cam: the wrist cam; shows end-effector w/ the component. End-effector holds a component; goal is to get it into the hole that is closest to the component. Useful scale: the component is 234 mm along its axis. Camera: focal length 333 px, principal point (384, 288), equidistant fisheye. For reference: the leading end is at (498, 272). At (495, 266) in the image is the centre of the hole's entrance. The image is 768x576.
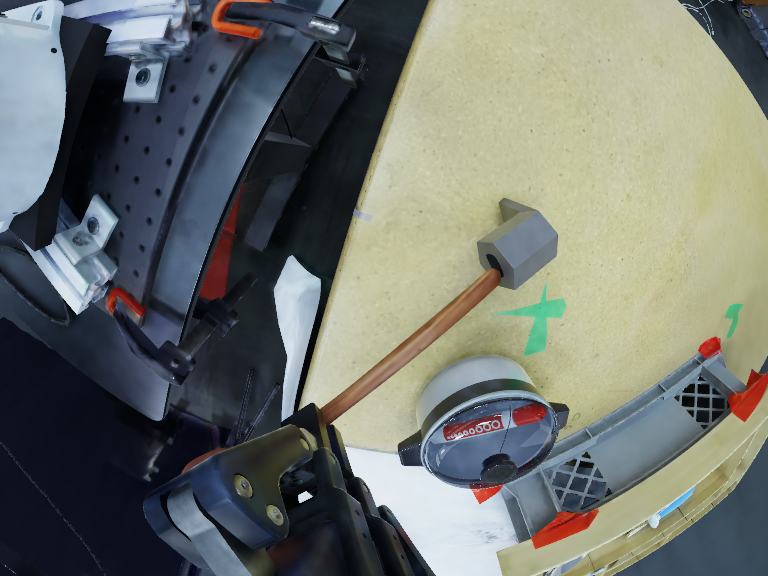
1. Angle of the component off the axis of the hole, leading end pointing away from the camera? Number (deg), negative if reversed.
+7
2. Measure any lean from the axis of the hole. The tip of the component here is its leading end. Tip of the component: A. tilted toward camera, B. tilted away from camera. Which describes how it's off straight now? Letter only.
B
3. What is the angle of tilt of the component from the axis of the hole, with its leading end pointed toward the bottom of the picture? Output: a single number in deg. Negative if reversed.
-4
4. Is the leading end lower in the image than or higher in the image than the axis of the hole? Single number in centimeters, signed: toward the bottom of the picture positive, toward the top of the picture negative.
+0.44
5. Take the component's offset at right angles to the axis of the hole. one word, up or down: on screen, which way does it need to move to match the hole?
up
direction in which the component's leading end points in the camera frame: [0.77, -0.58, 0.27]
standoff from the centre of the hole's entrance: 0.06 cm
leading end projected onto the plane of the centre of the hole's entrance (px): (499, 271)
